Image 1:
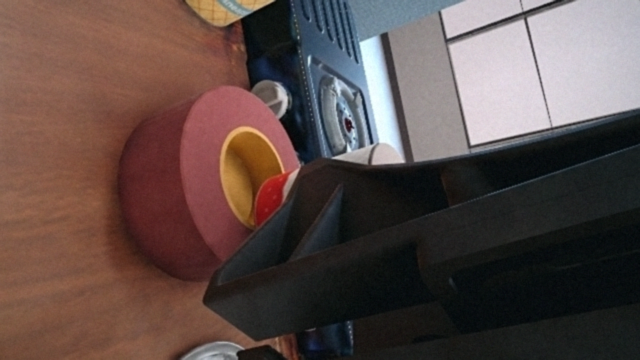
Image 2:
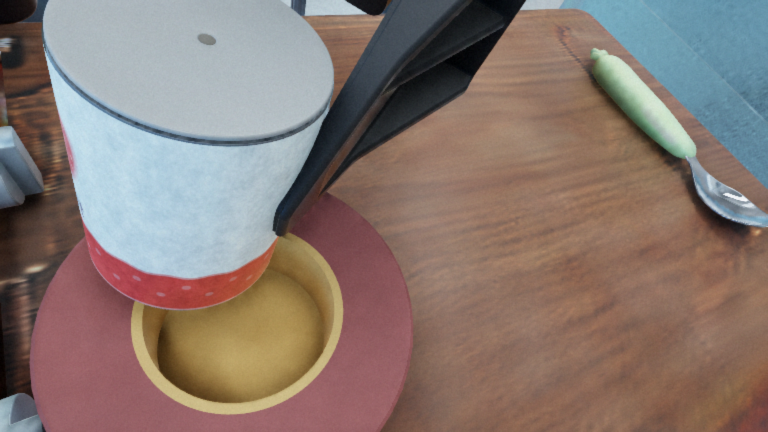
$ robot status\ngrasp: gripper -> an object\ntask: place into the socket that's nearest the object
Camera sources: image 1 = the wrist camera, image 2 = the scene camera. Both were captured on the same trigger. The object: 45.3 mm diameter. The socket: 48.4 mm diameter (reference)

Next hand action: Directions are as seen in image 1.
Tilt the object's back end 2.6 deg down in the image and 8.0 deg away from the camera, pivoting on its leading end. Shift the object 23.0 mm up in the image and 7.1 mm toward the camera. Then guide it straight in.
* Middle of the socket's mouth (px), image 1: (258, 178)
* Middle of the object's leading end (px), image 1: (285, 219)
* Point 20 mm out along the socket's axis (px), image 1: (292, 170)
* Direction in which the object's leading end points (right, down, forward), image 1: [-0.81, 0.23, 0.54]
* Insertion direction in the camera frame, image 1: [-0.88, 0.20, 0.42]
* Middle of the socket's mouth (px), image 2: (244, 307)
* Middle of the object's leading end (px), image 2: (188, 233)
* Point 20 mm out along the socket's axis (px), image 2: (243, 272)
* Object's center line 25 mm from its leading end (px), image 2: (194, 174)
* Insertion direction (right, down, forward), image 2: [-0.24, 0.56, 0.79]
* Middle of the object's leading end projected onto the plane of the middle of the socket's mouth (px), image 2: (190, 245)
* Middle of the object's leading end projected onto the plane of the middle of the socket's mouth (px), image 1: (275, 221)

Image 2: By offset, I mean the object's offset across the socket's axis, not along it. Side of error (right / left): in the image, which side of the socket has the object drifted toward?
Left

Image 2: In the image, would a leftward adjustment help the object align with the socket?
No

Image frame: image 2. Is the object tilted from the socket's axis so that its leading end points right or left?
Left
